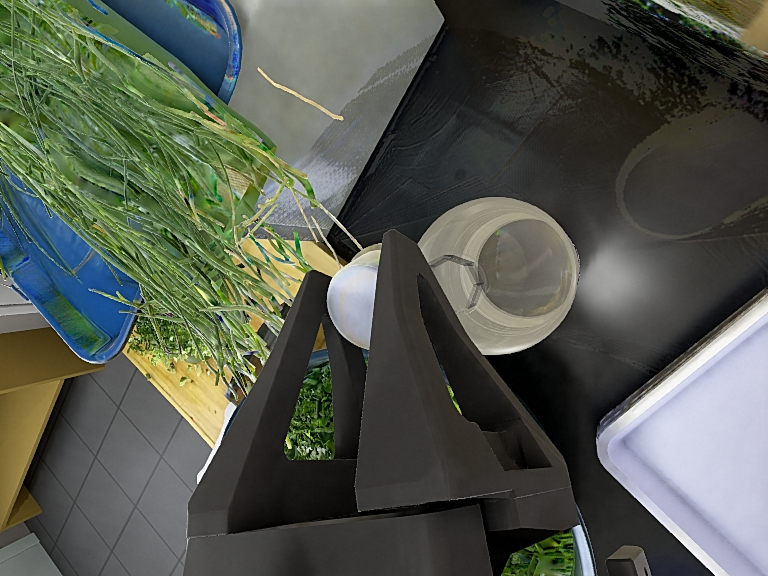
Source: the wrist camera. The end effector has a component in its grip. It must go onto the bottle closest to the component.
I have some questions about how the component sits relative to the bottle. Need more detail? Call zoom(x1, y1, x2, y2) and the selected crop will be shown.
zoom(330, 210, 530, 410)
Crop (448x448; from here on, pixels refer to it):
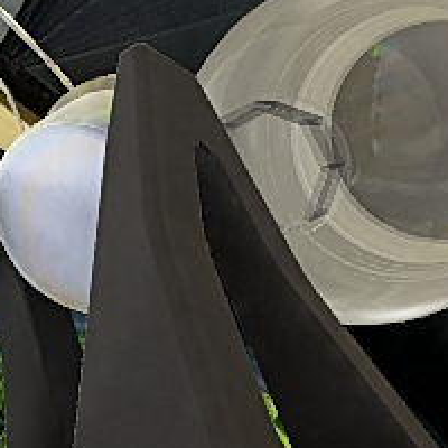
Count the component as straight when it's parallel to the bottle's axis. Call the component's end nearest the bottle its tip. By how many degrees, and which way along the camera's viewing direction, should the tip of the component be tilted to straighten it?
4° away from the camera
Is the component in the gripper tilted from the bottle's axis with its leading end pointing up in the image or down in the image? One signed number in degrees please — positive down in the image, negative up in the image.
-16
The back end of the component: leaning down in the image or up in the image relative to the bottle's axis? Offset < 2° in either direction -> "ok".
down
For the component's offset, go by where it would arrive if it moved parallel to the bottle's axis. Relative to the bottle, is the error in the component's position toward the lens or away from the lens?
Away from the lens
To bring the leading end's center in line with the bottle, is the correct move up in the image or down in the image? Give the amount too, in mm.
3.1 mm down
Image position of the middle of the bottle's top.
(257, 172)
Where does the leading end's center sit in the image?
(132, 177)
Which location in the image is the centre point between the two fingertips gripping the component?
(66, 107)
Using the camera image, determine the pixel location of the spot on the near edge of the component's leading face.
(230, 159)
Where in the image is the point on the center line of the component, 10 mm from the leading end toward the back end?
(105, 201)
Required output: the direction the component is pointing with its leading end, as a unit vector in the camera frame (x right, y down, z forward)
[0.40, -0.34, 0.85]
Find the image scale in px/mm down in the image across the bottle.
5.5
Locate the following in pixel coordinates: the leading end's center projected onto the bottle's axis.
(194, 186)
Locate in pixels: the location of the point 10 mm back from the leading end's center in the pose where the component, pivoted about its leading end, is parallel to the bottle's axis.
(105, 182)
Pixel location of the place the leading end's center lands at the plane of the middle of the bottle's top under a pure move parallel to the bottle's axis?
(204, 165)
